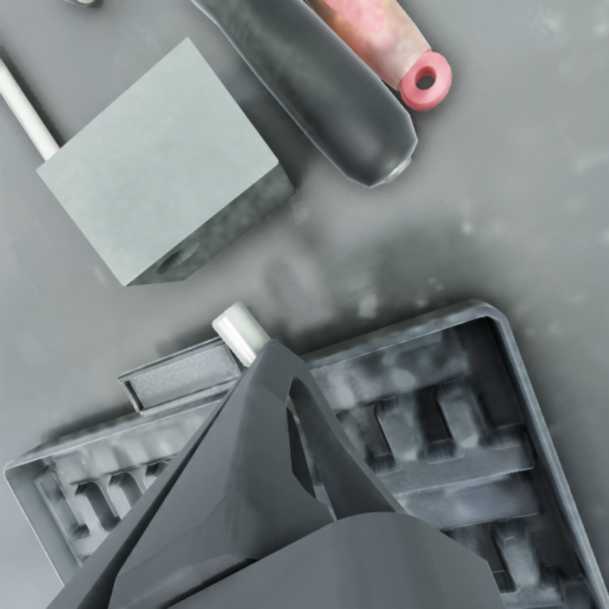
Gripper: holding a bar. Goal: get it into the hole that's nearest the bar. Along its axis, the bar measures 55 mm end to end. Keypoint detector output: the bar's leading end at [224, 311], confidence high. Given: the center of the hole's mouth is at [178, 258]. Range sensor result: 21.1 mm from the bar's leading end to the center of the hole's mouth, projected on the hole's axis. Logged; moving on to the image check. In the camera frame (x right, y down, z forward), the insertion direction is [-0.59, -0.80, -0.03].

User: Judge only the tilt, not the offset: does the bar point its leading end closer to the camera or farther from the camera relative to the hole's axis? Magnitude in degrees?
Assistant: 1 deg closer

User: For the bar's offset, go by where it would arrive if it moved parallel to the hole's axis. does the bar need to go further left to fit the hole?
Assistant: yes

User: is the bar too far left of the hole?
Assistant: no
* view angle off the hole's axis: 76 deg
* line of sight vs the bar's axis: 87 deg
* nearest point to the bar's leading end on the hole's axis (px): [220, 315]
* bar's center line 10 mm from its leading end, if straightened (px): [244, 338]
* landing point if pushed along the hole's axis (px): [182, 255]
